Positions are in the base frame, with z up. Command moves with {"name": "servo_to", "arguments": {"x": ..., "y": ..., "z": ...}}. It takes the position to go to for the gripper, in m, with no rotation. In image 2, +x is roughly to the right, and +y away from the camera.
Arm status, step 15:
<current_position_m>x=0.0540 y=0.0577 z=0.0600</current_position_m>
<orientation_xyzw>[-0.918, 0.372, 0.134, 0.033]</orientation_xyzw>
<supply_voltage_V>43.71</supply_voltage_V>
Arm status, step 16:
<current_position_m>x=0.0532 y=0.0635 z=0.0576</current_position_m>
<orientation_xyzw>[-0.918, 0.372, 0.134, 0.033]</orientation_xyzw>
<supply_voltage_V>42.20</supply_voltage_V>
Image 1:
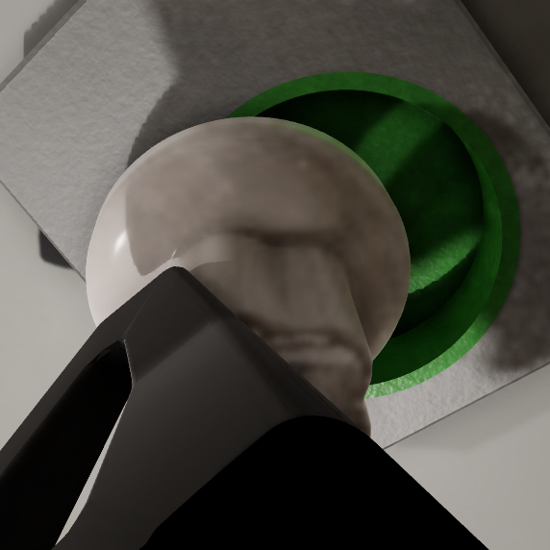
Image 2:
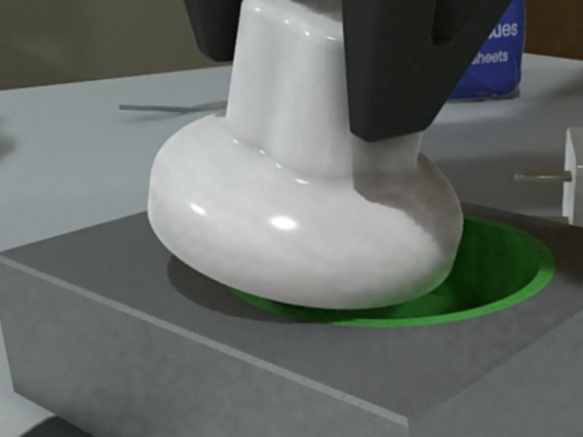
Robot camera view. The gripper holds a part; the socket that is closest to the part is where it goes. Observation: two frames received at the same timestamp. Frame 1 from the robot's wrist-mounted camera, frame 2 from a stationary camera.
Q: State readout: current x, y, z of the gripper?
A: x=0.0532 y=0.0635 z=0.0576

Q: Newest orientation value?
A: [-0.918, 0.372, 0.134, 0.033]

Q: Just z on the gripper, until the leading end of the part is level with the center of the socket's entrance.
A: {"name": "servo_to", "arguments": {"x": 0.0532, "y": 0.0635, "z": 0.0503}}

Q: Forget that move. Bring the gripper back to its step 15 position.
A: {"name": "servo_to", "arguments": {"x": 0.0540, "y": 0.0577, "z": 0.0600}}

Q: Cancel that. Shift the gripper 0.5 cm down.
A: {"name": "servo_to", "arguments": {"x": 0.0532, "y": 0.0635, "z": 0.0526}}
